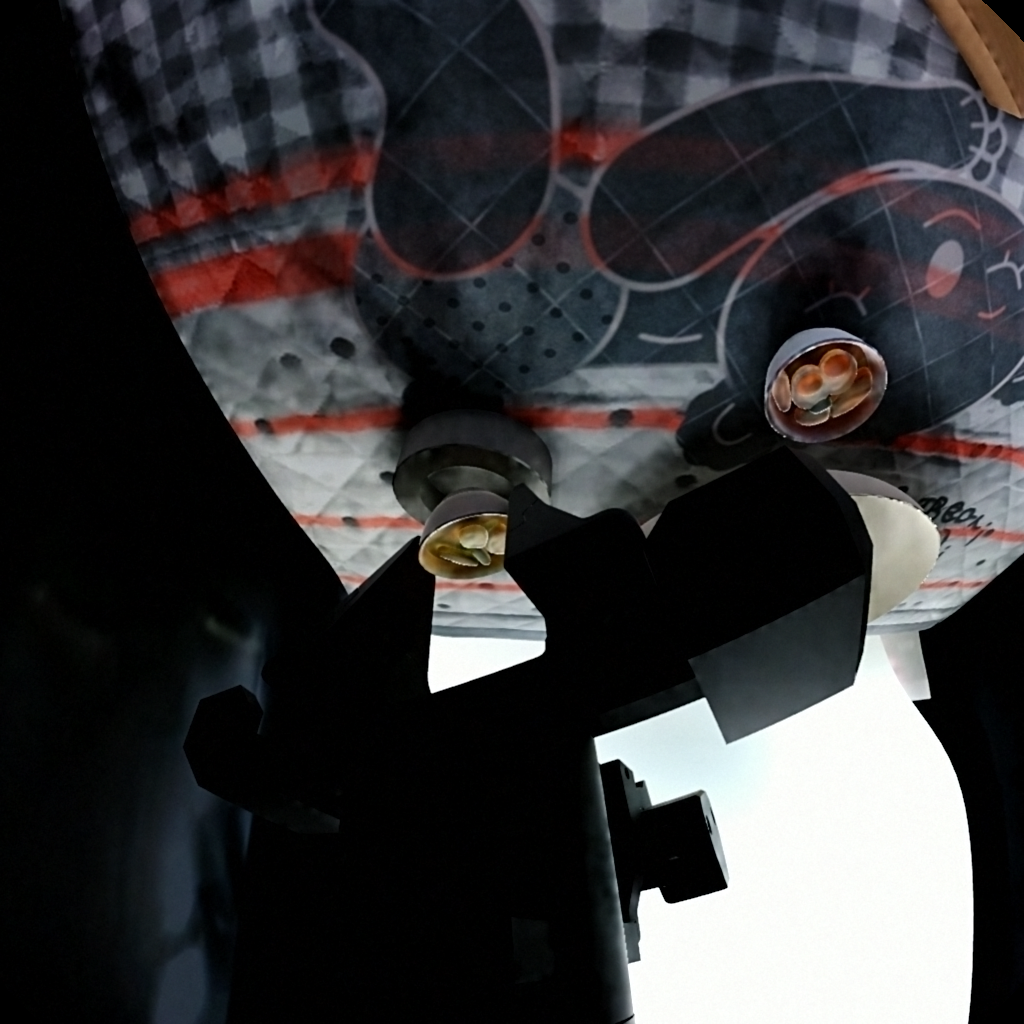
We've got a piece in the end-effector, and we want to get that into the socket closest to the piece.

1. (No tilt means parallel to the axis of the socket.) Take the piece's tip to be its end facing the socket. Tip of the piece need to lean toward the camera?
Yes

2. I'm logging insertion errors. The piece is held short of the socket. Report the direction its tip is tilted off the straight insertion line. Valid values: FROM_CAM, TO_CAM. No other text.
FROM_CAM

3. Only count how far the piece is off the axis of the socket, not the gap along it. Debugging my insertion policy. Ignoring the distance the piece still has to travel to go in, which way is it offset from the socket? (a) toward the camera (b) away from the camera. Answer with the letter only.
a

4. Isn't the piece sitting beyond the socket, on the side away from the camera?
No

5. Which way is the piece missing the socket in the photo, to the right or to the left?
It's missing it to the left.

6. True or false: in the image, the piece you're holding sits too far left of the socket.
True

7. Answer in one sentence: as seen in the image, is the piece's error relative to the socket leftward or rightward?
Its error is leftward.

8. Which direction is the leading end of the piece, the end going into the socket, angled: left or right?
left
